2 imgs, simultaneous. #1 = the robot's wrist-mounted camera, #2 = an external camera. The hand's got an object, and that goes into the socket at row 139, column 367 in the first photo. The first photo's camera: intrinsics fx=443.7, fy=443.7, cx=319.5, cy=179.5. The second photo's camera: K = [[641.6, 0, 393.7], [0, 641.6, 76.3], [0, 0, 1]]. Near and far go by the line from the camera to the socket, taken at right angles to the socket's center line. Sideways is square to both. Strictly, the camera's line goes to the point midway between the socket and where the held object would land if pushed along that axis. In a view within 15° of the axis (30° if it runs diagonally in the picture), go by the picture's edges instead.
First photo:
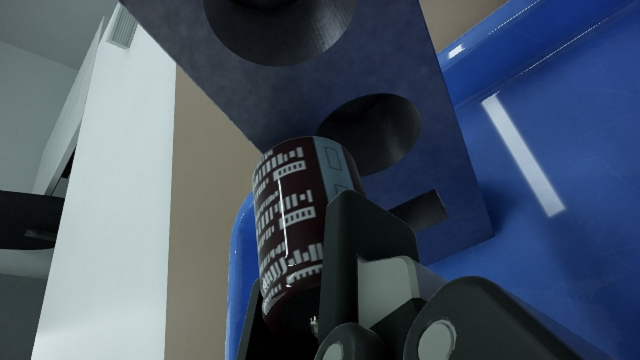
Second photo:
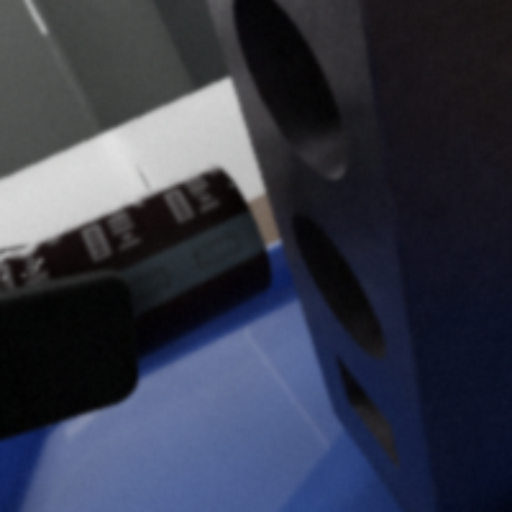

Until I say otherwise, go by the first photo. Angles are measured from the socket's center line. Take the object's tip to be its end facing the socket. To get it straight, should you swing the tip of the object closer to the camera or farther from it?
closer

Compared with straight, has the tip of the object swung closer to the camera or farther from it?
farther

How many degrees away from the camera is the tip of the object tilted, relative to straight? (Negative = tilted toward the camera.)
4.7°

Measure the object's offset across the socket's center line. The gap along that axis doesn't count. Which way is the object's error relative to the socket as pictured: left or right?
Left

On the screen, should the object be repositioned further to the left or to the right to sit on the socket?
It should be repositioned further to the right.

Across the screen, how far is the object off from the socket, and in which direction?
21.4 mm to the left

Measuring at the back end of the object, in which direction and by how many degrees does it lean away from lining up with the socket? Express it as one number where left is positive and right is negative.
+2.3°

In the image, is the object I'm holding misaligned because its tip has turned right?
Yes

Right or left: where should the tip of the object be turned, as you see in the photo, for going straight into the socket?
left
